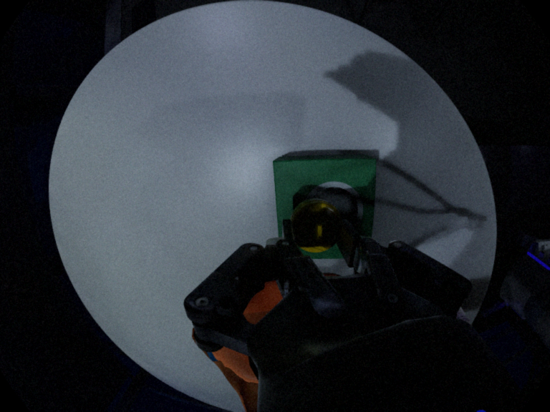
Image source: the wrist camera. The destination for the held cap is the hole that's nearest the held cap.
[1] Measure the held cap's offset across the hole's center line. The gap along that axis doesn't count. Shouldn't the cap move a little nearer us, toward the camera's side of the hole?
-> Yes
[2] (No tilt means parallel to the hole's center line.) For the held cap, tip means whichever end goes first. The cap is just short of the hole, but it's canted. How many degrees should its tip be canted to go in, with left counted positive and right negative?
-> -9°
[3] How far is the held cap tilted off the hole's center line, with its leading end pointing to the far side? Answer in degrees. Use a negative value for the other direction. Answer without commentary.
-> 4
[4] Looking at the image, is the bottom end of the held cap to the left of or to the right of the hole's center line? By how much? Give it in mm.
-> 16 mm left
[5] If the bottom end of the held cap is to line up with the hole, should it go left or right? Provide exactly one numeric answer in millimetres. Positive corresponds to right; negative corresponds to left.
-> 16
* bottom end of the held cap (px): (314, 222)
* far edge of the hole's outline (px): (335, 234)
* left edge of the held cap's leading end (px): (289, 226)
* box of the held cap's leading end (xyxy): [289, 198, 338, 245]
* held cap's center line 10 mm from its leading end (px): (316, 226)
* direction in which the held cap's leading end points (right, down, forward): [0.03, -0.23, 0.97]
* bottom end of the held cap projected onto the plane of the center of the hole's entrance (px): (314, 219)
